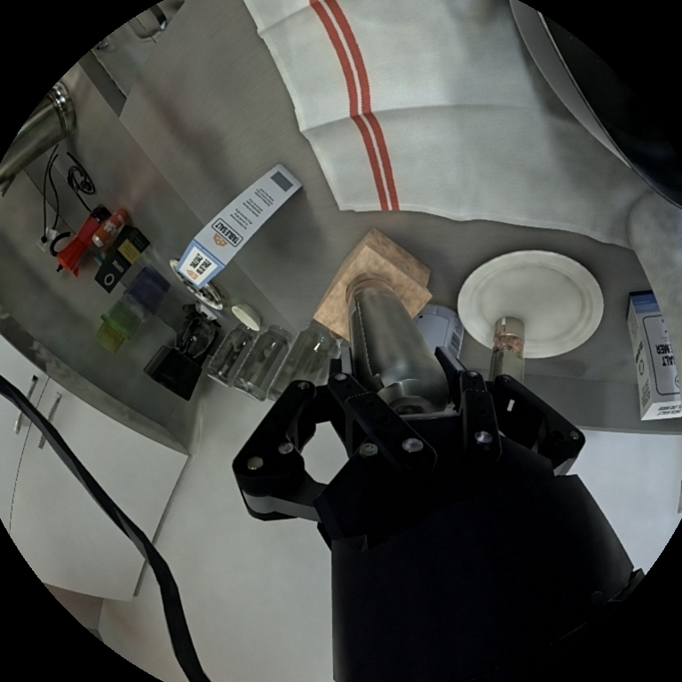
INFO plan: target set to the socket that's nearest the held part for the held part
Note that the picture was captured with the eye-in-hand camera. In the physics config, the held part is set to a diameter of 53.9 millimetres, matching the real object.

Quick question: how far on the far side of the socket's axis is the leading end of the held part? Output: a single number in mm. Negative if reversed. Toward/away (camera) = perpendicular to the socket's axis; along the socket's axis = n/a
-4.1

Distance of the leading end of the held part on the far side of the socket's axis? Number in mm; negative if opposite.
-4.1

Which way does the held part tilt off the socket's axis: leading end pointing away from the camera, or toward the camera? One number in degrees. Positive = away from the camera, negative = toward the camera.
1.5

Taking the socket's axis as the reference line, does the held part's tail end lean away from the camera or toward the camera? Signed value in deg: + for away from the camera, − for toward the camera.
-1.5

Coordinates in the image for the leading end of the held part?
(369, 293)

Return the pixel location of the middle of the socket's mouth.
(368, 296)

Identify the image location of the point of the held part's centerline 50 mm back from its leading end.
(374, 307)

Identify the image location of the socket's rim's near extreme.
(367, 273)

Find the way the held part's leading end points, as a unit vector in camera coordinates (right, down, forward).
[0.00, -0.45, 0.89]

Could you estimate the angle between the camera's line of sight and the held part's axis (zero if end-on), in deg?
17.5 degrees

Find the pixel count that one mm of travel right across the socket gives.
0.8

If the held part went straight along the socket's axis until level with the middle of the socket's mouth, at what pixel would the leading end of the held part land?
(369, 293)
